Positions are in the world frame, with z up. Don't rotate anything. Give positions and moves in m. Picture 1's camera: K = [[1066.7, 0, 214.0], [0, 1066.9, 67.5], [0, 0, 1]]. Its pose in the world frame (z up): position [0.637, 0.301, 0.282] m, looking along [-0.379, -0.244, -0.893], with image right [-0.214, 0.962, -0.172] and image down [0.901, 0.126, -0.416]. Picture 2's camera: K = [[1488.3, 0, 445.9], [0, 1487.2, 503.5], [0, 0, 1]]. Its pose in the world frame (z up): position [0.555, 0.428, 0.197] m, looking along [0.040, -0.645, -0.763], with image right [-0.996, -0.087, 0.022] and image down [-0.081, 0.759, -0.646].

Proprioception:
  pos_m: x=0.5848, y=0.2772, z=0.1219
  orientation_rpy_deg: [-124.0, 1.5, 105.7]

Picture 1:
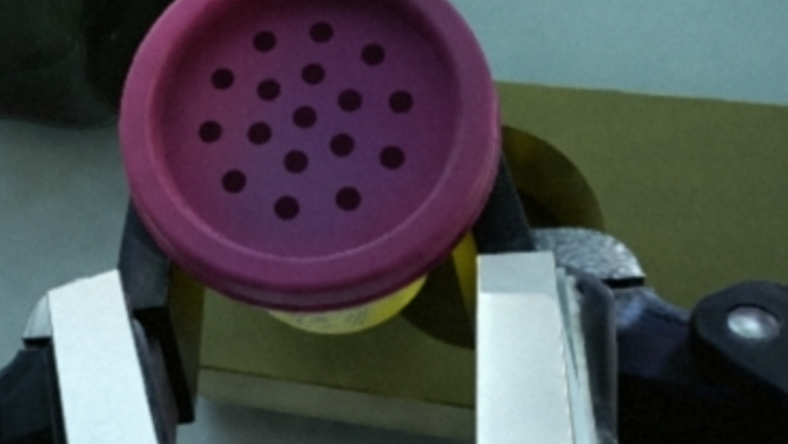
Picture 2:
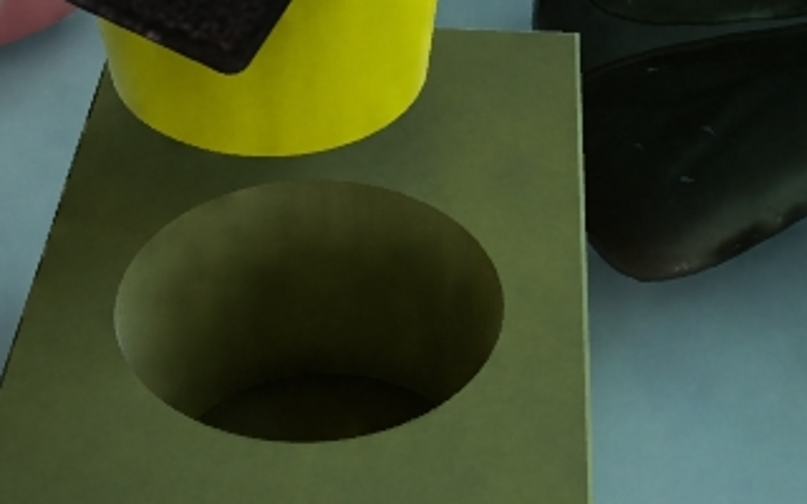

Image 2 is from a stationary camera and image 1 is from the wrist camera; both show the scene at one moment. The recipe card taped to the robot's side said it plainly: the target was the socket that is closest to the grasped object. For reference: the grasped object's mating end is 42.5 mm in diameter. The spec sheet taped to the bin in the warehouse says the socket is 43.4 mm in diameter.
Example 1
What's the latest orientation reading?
[-124.0, 1.5, 105.7]
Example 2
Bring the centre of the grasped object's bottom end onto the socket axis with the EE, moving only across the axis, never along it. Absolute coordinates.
x=0.5769, y=0.3031, z=0.1219
